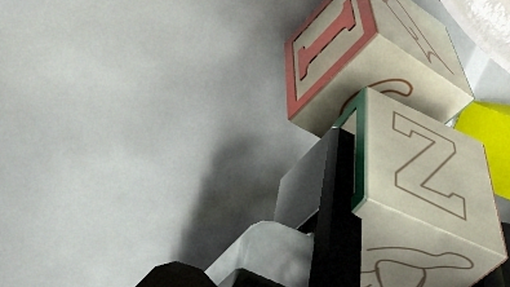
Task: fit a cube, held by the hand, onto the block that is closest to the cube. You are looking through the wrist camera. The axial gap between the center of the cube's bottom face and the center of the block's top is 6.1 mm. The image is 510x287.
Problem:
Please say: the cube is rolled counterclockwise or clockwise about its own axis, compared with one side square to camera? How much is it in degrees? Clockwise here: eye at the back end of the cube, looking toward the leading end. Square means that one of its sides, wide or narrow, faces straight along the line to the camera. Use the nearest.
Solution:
35 degrees clockwise
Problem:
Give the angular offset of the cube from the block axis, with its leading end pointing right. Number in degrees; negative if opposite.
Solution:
7
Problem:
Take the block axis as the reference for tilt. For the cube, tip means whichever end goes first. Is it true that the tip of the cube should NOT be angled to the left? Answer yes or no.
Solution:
no
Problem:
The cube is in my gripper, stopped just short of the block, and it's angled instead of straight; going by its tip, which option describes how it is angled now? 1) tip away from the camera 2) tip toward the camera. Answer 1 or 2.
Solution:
1
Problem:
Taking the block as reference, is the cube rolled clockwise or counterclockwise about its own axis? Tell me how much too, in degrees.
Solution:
10 degrees counterclockwise
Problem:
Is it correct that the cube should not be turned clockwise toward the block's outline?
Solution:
No
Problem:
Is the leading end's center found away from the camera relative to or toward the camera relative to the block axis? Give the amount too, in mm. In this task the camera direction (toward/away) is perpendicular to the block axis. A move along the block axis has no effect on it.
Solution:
8.3 mm away
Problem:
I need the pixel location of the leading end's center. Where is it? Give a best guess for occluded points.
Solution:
x=388, y=156
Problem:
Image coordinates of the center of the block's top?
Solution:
x=382, y=110
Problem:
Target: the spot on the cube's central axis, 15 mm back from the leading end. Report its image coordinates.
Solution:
x=389, y=209
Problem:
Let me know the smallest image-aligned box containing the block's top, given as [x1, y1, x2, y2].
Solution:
[285, 31, 477, 175]
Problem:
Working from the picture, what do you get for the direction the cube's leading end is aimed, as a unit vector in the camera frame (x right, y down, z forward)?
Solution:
[0.04, -0.63, 0.77]
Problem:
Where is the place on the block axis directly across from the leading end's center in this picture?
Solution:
x=386, y=129
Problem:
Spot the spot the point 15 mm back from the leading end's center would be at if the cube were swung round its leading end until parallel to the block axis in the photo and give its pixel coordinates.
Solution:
x=399, y=209
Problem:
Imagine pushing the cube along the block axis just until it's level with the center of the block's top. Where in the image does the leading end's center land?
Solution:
x=383, y=137
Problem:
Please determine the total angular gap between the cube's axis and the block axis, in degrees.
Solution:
8
